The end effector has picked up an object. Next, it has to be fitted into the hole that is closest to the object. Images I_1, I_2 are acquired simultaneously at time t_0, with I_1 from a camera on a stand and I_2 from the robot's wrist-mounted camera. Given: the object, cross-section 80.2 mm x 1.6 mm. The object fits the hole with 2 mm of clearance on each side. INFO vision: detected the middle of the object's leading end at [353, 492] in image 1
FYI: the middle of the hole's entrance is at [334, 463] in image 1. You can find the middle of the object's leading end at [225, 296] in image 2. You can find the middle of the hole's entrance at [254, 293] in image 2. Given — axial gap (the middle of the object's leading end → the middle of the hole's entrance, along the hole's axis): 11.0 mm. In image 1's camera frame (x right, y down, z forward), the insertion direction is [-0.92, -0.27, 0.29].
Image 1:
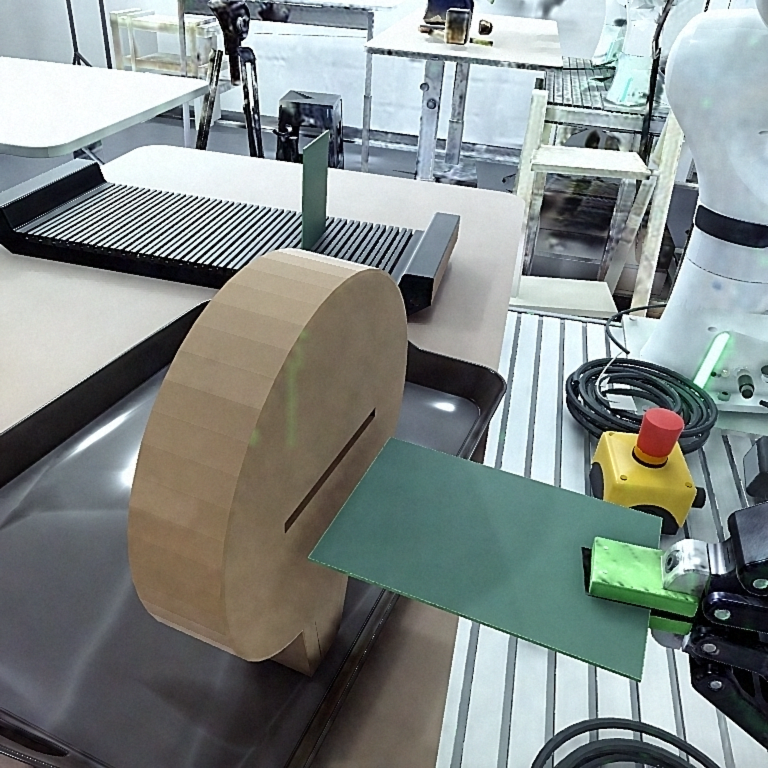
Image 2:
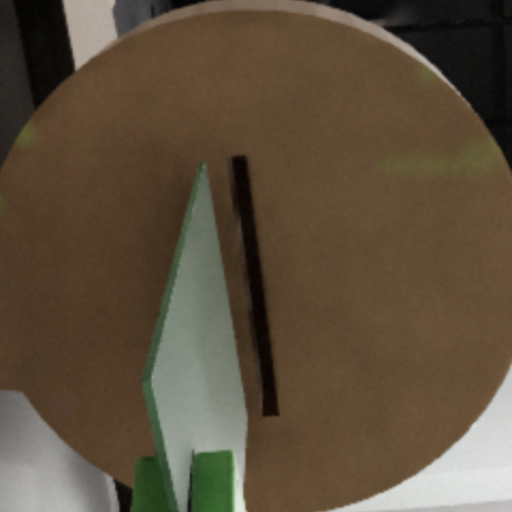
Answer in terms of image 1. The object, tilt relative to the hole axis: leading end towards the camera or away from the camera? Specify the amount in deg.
Away, 1°

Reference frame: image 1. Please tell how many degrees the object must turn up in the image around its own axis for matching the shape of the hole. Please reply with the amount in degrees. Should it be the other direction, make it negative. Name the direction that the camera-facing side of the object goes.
+1

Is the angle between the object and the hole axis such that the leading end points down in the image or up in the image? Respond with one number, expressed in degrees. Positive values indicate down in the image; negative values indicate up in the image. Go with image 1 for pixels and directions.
+1

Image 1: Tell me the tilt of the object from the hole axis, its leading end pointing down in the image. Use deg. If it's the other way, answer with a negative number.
+1

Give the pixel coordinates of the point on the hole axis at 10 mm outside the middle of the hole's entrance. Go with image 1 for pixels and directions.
[356, 471]

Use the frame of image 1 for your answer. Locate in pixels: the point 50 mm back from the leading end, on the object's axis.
[468, 530]

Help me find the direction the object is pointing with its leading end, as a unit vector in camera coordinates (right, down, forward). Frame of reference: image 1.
[-0.92, -0.25, 0.30]

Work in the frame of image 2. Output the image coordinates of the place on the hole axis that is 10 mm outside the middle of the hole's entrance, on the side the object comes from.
[253, 307]

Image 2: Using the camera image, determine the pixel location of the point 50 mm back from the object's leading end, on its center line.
[214, 383]

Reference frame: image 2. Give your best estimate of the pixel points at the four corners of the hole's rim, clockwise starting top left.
[225, 157], [245, 154], [279, 415], [261, 417]

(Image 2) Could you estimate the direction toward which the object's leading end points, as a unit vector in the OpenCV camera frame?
[0.10, -0.45, 0.89]

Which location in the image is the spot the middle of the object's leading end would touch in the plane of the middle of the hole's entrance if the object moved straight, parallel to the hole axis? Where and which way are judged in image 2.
[227, 281]

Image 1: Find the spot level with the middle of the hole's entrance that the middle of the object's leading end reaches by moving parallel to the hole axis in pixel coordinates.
[329, 483]
